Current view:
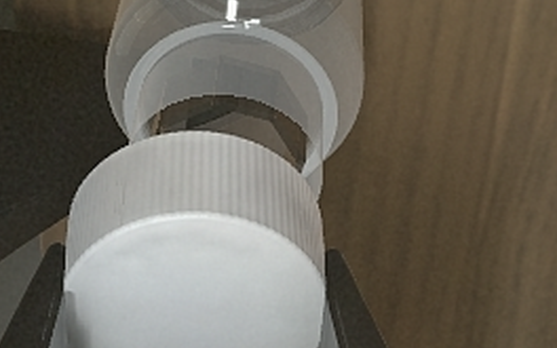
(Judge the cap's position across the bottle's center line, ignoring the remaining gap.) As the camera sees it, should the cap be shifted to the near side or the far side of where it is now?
the far side
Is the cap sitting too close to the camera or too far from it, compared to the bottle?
Too close
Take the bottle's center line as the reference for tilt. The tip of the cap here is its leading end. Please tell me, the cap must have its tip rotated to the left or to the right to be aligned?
To the right.
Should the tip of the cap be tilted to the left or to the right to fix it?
The tip should be tilted to the right.
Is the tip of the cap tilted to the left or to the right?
The tip is tilted to the left.
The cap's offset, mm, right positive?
-3.4 mm
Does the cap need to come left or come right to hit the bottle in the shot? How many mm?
Right, 3.4 mm
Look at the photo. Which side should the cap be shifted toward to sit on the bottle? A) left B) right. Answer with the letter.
B
